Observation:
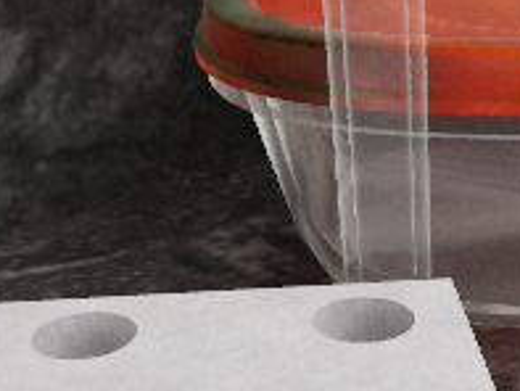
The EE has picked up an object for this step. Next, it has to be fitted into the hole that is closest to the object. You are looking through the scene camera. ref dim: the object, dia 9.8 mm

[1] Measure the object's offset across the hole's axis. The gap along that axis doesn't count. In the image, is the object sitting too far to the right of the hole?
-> Yes

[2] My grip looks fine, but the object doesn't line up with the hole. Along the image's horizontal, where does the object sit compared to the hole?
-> To the right of it.

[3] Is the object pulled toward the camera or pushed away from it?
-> pushed

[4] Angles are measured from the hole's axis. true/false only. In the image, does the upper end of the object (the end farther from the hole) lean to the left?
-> true

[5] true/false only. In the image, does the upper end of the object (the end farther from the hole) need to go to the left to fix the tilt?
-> false

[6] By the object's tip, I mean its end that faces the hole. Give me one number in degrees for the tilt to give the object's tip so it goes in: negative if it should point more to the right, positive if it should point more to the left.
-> +2°

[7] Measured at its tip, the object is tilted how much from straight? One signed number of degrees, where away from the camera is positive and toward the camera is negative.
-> +5°
